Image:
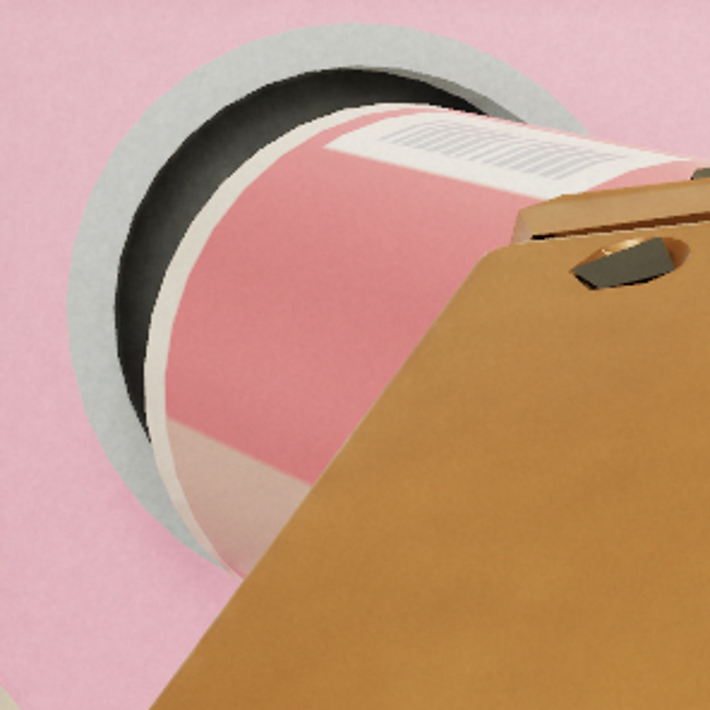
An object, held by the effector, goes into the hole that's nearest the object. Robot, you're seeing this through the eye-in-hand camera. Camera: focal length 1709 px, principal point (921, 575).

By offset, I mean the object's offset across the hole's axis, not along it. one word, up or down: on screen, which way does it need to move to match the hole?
up

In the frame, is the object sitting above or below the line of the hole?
Below

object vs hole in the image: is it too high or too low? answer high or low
low

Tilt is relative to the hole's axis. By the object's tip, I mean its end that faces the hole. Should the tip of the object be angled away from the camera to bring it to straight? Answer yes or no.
yes

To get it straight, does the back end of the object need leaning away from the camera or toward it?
Toward the camera

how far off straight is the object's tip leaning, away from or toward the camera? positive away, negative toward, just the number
-18°
